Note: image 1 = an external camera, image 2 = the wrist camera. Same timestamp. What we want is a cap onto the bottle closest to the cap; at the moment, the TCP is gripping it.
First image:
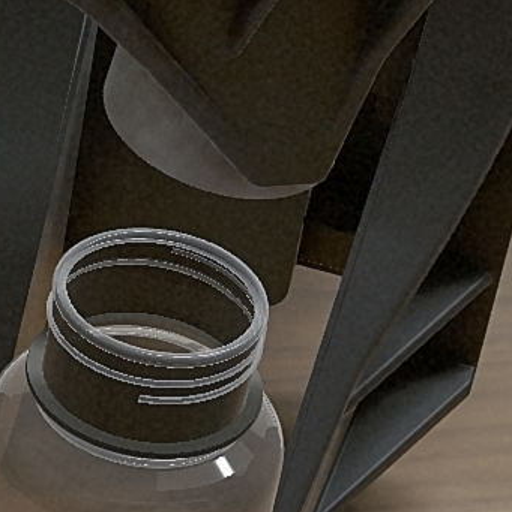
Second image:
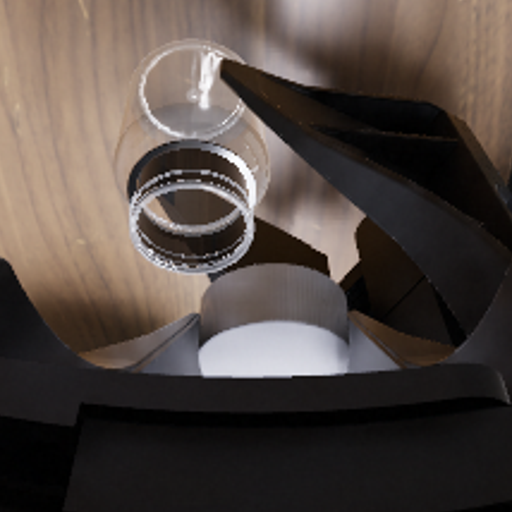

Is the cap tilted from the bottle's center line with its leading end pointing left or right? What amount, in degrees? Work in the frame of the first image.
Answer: Left, 6 deg

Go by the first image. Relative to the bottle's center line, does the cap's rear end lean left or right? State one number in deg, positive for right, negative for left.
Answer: 6

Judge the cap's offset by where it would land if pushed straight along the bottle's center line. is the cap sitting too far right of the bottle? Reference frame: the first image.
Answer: yes

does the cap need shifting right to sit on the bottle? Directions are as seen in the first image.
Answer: no

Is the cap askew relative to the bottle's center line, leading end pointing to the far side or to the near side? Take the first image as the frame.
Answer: Far side

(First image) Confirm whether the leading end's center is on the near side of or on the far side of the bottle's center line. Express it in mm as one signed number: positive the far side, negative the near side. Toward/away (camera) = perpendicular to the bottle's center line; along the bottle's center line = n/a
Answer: 25
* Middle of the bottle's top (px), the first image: [162, 290]
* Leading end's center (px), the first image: [220, 120]
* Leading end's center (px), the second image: [276, 307]
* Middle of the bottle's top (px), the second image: [191, 232]
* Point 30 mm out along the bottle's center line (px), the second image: [192, 317]
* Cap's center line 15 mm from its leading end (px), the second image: [277, 355]
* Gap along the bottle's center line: 16 mm
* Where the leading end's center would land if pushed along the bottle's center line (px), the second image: [270, 266]
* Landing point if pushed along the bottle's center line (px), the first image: [203, 203]

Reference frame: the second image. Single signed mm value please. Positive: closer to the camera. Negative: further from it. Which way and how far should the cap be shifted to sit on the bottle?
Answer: 15

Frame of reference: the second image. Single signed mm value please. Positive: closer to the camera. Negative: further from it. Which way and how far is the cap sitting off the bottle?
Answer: -15

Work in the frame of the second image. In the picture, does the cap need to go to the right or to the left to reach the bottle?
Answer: It needs to go to the left.

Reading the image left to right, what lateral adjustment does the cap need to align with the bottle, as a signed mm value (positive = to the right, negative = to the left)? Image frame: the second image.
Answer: -20 mm
